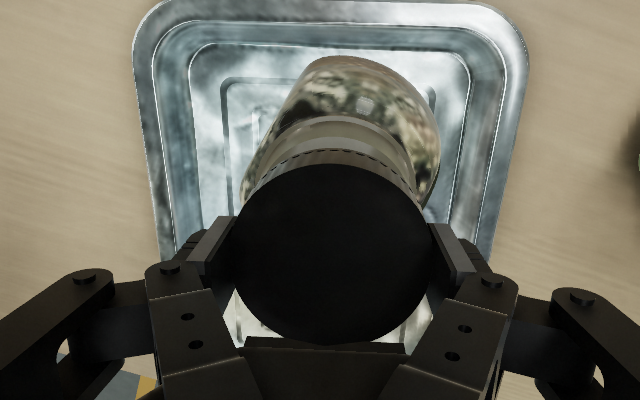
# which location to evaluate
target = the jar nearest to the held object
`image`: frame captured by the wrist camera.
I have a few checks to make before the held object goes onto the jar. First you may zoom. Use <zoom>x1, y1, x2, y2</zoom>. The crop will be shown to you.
<zoom>140, 100, 430, 390</zoom>
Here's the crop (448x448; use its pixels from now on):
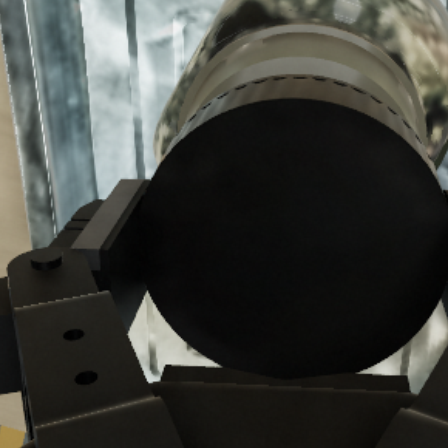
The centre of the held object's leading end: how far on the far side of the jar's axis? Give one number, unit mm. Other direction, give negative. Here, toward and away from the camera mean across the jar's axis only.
+5.6
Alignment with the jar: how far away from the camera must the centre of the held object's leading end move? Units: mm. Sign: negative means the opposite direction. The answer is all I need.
-5.6
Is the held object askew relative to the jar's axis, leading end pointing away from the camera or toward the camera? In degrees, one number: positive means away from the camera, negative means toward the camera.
+6
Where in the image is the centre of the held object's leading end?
[296, 212]
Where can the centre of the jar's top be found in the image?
[298, 170]
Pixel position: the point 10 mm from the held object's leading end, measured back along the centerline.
[295, 231]
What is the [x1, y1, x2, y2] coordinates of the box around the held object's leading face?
[156, 73, 439, 334]
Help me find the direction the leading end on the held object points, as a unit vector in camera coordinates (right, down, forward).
[0.05, -0.33, 0.94]
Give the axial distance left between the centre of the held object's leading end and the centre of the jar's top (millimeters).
9.6
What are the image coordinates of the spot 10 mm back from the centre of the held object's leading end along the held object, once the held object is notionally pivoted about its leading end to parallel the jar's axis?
[295, 236]
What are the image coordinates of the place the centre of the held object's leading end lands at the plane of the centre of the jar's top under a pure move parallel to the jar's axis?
[297, 192]
